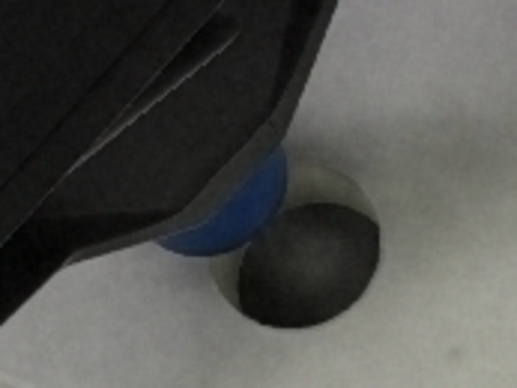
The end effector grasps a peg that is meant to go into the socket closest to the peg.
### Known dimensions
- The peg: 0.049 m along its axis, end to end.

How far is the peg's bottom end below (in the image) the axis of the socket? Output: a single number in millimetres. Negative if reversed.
-5.5
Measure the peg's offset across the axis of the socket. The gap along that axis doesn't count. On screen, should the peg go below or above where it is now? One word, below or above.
below
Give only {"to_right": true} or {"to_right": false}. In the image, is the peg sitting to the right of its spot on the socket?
{"to_right": false}
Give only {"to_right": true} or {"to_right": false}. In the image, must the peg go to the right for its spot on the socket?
{"to_right": true}
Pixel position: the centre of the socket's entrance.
x=294, y=243
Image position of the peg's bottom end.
x=206, y=178
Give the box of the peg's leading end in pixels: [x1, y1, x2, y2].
[124, 99, 289, 258]
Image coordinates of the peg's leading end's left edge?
x=124, y=180
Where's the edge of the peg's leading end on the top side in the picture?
x=208, y=99
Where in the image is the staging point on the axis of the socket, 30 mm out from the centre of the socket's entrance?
x=230, y=144
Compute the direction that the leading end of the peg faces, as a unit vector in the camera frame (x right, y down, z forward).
[0.10, 0.26, 0.96]
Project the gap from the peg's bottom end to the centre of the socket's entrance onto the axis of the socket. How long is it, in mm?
4.5 mm
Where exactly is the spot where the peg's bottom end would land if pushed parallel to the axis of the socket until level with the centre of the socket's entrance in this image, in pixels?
x=216, y=192
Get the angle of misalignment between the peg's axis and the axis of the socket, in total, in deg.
1 degree
